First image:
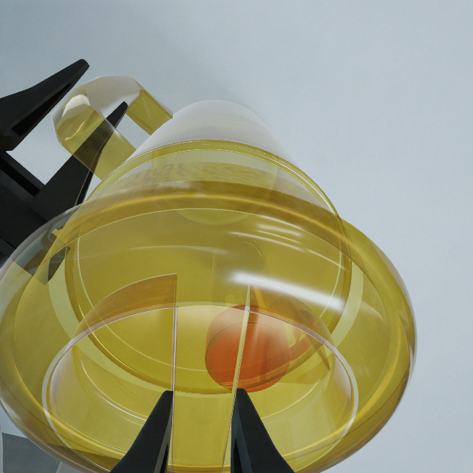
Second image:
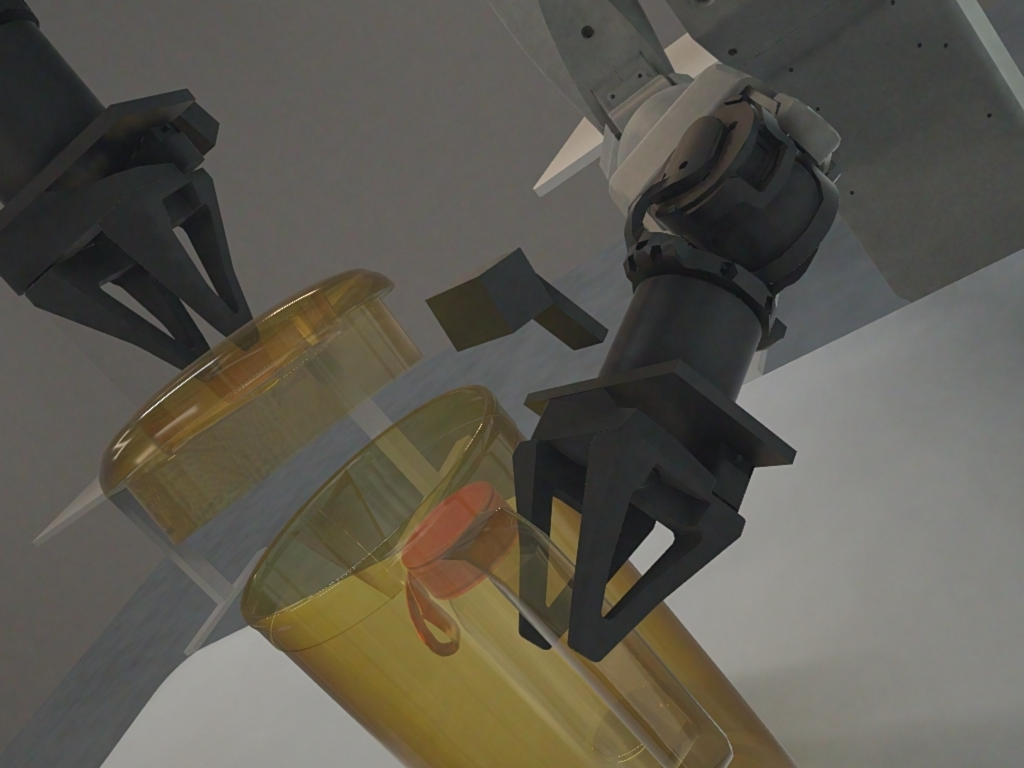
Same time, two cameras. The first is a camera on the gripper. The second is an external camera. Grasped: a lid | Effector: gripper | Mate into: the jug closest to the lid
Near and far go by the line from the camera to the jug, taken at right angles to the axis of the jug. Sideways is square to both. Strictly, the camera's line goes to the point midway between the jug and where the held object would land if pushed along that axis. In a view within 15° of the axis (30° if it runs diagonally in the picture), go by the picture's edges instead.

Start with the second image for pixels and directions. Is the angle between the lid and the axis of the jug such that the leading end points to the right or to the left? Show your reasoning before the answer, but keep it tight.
Leading end at [302, 448]
50 mm back along its center line: [231, 356]
If it were straight, that would be at [222, 363]
The difference has a component of 10.8 px to the right
At about 2.38 px/mm, that's 10.8 / 2.38 = 4.5 mm
Its back end leans asin(4.5 / 50) = 5° that way, so its leading end points to the left
Answer: left
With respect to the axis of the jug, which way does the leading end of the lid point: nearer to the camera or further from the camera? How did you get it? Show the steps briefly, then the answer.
If it were straight, the lid would be seen about 79° from end-on
It's seen about 89° from end-on
Its back end leans 89 - 79 = 10° further from the camera, so its leading end points nearer to the camera
Answer: nearer
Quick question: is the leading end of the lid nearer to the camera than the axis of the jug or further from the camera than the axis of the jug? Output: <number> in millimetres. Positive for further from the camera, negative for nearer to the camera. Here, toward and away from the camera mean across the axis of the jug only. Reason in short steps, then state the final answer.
The second image: leading end at [302, 448], jug at [363, 494]
The first image: leading end at [208, 304], jug at [210, 285]
Let g be the gap along the axis, d the offset away from the second image's camera, and s the offset to the right in the second image
s ≈ -5.4 mm
In the second image it looks 33.0 mm out along the axis: 0.97 g + 0.25 d = 33.0
In the first image it looks 8.0 mm out along the axis: 0.5 g + 0.76 d + 0.42 s = 8.0
Solving: g = 36.8 mm, d = -10.7 mm
Answer: -10.7
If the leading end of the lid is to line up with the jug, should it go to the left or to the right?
right
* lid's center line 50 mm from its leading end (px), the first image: [203, 409]
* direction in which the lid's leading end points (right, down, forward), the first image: [-0.02, -0.56, 0.83]
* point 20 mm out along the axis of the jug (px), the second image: [334, 463]
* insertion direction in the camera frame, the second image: [0.63, 0.73, 0.27]
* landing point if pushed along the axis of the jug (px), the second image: [359, 507]
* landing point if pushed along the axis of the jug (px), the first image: [210, 264]
